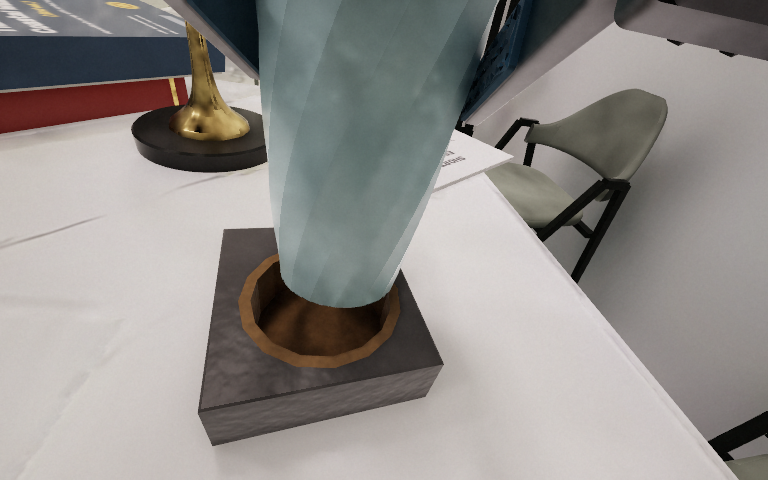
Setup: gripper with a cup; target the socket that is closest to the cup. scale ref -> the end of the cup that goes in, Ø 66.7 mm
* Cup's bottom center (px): (338, 270)
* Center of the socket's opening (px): (323, 294)
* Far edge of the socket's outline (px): (329, 249)
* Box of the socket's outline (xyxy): [250, 249, 389, 356]
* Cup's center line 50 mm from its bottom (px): (351, 179)
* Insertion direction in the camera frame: [-0.18, 0.77, 0.62]
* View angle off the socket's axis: 41°
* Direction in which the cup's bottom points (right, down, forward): [-0.19, 0.87, 0.45]
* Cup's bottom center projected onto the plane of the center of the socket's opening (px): (337, 280)
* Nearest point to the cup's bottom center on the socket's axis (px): (324, 284)
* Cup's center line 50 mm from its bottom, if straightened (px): (349, 188)

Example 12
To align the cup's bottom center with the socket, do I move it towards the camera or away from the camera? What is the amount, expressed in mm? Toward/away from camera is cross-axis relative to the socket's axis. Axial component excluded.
Towards, 10.5 mm

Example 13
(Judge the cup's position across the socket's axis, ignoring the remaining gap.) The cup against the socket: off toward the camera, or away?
away

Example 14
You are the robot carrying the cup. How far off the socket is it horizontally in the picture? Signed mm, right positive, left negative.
+6.3 mm

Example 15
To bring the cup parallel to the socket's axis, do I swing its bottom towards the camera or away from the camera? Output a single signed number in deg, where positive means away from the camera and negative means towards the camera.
11

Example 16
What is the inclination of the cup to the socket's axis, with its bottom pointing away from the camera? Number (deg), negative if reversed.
-11

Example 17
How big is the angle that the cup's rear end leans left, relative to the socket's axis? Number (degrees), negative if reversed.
-1

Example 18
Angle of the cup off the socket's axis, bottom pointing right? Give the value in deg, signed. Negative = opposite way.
-1
